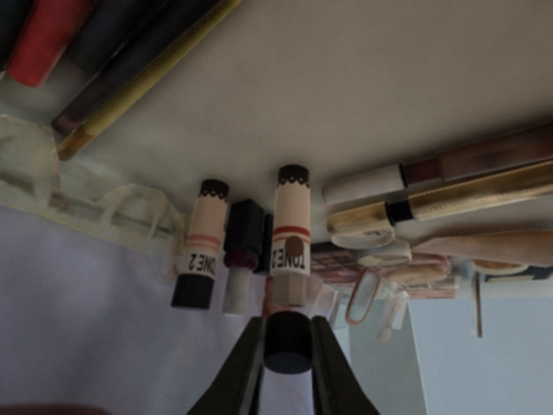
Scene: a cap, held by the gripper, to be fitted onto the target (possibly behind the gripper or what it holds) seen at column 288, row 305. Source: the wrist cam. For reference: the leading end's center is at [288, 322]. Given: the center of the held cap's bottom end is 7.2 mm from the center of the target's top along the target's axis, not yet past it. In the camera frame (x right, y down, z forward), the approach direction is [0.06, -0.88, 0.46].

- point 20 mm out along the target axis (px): [286, 357]
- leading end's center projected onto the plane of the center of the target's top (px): [289, 304]
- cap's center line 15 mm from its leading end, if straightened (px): [287, 364]
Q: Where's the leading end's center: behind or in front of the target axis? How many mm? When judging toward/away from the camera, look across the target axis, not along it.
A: Hard to tell from this view: somewhere between 8 mm in front and 9 mm behind. A closer look or another angle would help.
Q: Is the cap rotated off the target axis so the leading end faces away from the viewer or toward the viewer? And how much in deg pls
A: away, 27°
